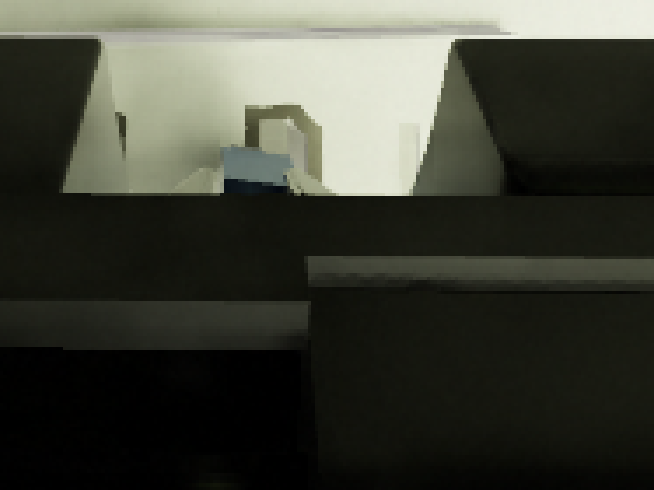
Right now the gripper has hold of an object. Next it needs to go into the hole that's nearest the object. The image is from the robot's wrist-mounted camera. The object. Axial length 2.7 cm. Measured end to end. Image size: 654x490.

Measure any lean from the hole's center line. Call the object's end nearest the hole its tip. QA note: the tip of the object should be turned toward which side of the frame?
Left

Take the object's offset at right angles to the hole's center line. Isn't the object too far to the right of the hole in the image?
No

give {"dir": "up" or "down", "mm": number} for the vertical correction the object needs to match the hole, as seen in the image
{"dir": "up", "mm": 2.6}

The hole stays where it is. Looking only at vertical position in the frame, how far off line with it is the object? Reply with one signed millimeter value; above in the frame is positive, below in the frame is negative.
-2.6 mm
